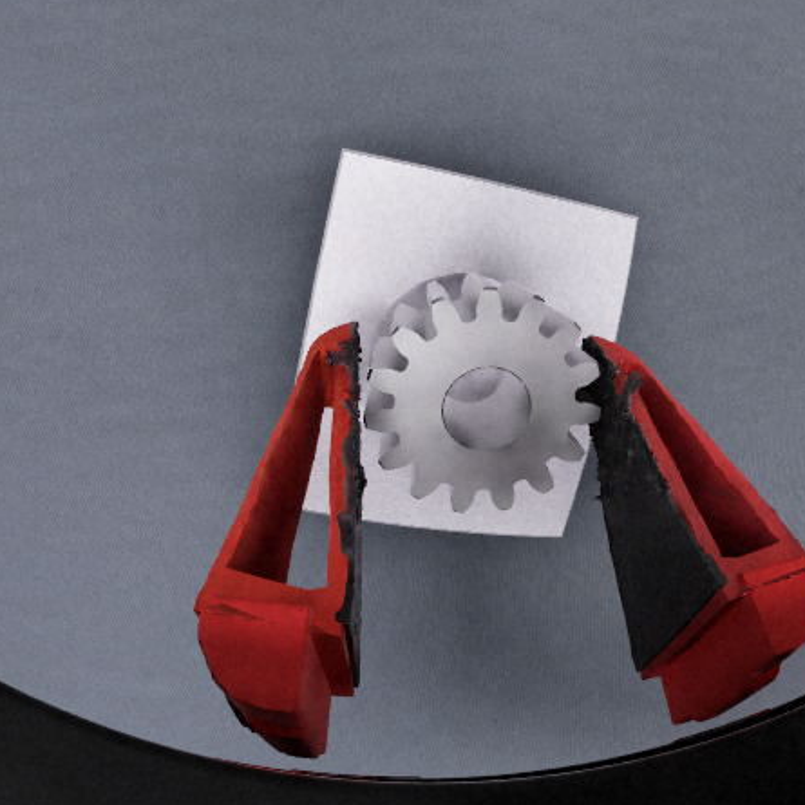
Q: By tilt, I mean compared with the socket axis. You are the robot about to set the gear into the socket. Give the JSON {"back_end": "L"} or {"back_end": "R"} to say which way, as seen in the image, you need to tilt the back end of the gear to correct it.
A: {"back_end": "R"}
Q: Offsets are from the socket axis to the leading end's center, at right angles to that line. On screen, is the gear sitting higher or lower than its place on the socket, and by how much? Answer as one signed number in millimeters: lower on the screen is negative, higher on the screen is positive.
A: +2 mm
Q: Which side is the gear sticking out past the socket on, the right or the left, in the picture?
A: left
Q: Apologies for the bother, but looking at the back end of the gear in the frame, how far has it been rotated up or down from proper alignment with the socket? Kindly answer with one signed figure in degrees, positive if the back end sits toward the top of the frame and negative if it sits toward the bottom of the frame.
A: -3°
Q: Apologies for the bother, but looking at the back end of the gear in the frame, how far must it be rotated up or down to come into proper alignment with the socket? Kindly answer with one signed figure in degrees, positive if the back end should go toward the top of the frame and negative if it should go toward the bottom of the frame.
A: +3°
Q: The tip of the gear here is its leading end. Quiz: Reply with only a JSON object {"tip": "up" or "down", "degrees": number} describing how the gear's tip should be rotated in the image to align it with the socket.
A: {"tip": "down", "degrees": 3}
